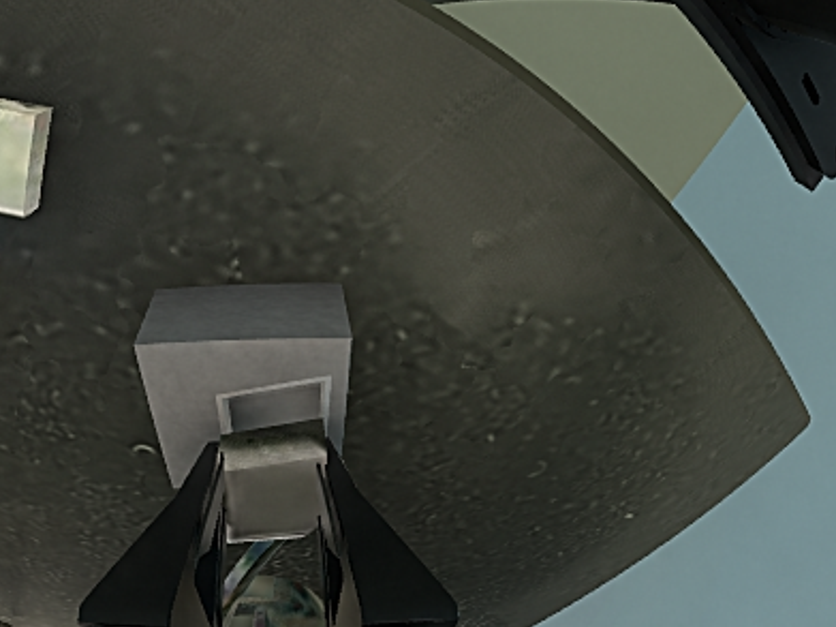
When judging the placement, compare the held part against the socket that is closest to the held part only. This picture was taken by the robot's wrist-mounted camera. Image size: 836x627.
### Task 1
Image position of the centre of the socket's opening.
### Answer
[274, 426]

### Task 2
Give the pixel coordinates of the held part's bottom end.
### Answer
[272, 460]

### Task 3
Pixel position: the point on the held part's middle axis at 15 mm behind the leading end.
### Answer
[272, 496]

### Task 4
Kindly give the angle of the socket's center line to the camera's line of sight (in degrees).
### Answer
45

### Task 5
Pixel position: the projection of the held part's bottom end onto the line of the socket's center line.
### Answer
[273, 465]

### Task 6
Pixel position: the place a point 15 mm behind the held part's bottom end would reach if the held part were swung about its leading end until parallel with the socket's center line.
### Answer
[272, 496]

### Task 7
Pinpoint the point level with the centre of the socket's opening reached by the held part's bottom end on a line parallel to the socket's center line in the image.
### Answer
[273, 422]

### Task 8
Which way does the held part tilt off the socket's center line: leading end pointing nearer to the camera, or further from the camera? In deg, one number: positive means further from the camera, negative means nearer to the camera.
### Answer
0

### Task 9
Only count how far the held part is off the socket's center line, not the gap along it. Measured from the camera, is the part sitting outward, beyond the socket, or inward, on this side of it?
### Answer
Inward

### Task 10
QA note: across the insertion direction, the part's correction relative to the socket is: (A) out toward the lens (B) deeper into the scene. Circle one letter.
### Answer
B
